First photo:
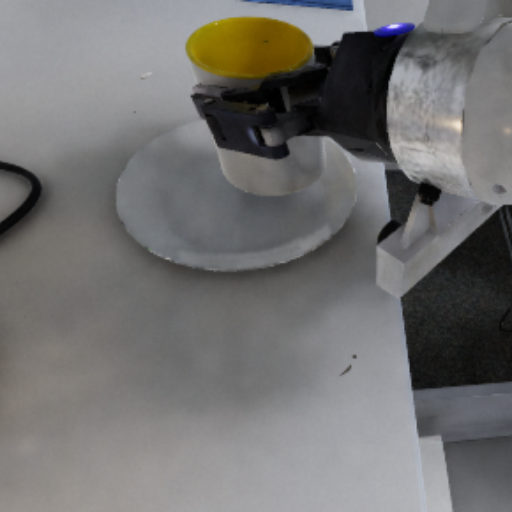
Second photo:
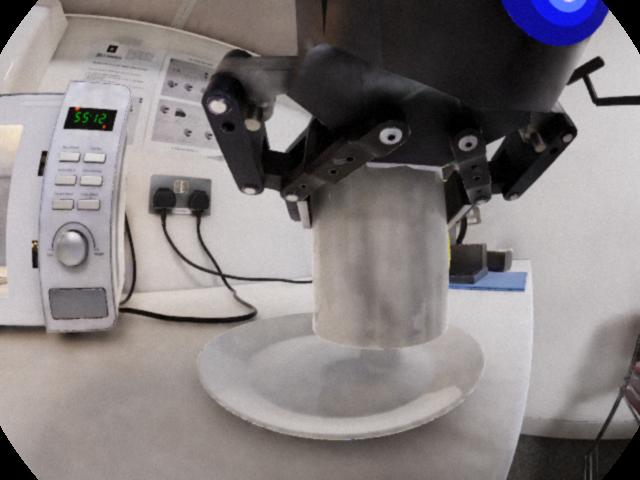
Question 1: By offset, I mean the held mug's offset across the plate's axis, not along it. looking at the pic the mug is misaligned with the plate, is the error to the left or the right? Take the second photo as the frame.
to the right
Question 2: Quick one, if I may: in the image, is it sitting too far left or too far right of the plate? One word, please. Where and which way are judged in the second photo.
right
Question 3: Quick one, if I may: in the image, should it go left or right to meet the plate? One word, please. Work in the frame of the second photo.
left
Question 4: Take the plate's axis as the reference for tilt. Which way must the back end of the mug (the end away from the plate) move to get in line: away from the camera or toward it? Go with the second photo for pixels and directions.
Toward it
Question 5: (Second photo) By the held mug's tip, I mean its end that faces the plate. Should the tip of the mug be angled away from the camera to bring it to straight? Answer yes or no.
yes
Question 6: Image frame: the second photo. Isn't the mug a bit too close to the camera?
Yes
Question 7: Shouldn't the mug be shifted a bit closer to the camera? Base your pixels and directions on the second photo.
No
